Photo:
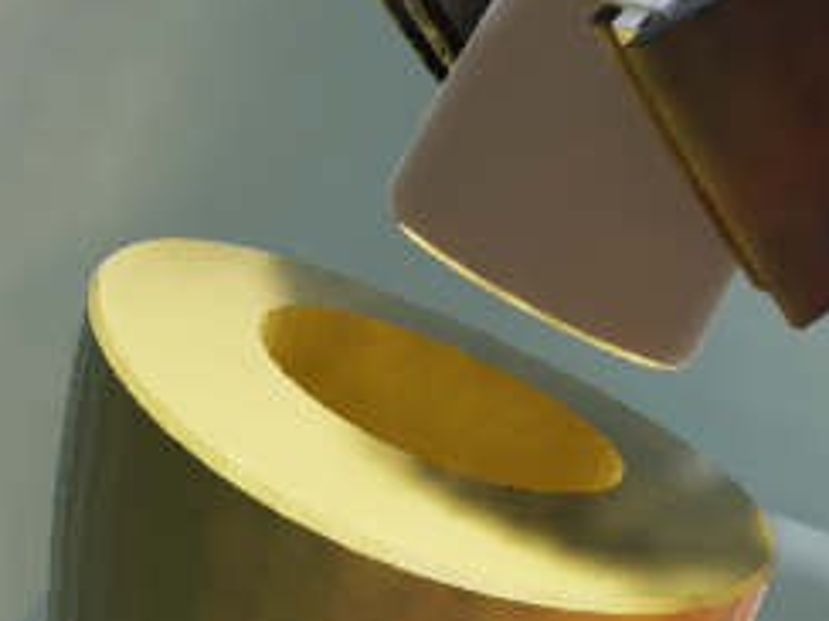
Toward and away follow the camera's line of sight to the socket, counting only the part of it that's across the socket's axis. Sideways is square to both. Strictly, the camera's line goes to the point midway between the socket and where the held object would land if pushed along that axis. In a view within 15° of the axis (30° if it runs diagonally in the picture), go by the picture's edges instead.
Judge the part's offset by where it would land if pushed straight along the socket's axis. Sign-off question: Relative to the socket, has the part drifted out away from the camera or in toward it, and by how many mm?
Out away from the camera, 6.5 mm
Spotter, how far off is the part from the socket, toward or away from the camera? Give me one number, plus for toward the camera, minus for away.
-6.5 mm
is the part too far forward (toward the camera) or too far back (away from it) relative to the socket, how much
too far back, 6.5 mm
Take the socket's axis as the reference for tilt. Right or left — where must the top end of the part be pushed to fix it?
It must be pushed to the left.
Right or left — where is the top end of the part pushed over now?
It is pushed over to the right.
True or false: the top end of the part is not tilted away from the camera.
False
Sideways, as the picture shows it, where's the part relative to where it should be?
Too far right
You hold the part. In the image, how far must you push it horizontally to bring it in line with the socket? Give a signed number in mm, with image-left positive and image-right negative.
+3.8 mm
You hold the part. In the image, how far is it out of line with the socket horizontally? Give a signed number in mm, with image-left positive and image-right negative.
-3.8 mm
